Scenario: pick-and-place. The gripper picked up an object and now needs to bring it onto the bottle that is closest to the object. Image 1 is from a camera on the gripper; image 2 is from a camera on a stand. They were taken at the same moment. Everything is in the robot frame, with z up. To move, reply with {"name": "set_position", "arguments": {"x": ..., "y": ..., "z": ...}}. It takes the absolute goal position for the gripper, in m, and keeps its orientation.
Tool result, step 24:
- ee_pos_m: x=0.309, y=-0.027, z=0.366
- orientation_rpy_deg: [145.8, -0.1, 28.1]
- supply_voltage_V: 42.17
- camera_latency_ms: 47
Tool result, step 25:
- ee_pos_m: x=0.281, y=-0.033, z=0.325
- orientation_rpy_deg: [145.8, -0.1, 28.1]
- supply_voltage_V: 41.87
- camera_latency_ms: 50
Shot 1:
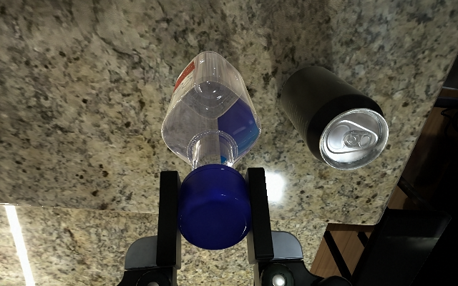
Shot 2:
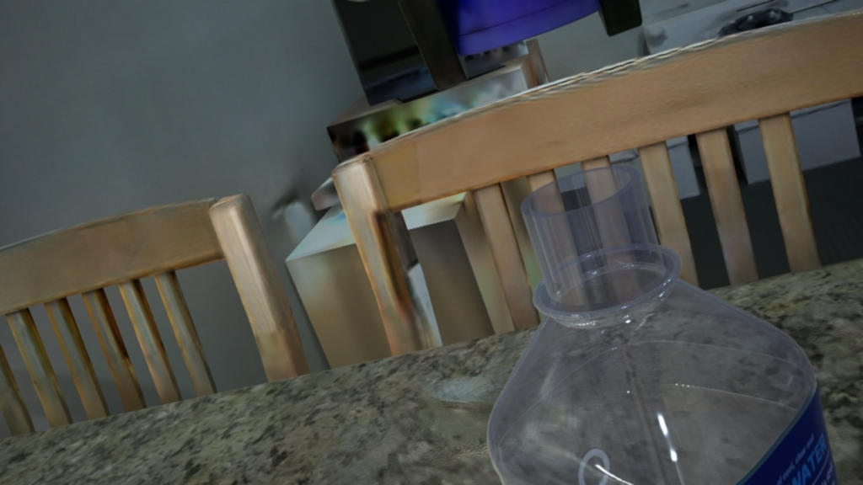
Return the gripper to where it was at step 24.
{"name": "set_position", "arguments": {"x": 0.309, "y": -0.027, "z": 0.366}}
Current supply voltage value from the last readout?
41.87 V
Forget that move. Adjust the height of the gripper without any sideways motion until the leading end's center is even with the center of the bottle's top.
{"name": "set_position", "arguments": {"x": 0.281, "y": -0.033, "z": 0.292}}
